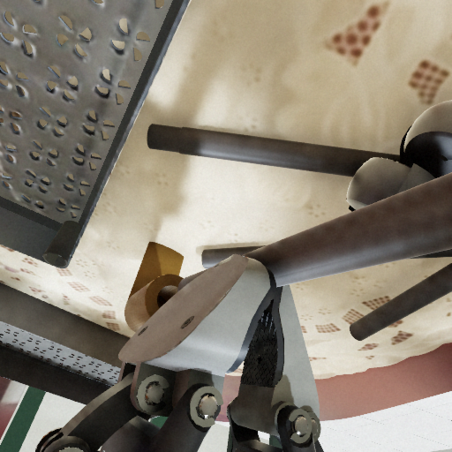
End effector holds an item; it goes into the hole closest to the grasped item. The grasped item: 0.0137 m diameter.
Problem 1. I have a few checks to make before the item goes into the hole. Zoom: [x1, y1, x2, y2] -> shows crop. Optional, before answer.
[110, 230, 210, 330]
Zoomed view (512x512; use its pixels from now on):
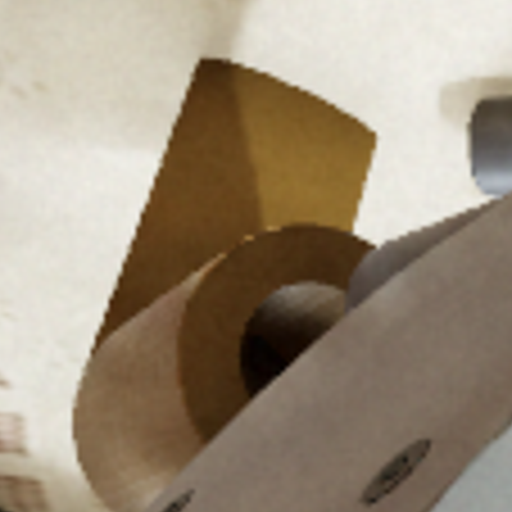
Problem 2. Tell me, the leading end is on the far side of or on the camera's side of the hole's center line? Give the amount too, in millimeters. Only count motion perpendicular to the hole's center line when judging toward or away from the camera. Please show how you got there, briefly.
Leading end at (412, 310), hole at (312, 357)
Gap along the axis ≈ 24.5 mm
Pushed straight in, it lands at (326, 352)
Its miss has a component of 14.7 px away from the camera
Scale that way ≈ 9.21 px/mm
Offset = 14.7 / 9.21 = 1.6 mm
Answer: 1.6 mm to the far side
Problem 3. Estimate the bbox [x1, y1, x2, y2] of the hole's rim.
[239, 282, 384, 434]
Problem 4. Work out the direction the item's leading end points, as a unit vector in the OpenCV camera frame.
[-0.47, 0.27, 0.84]
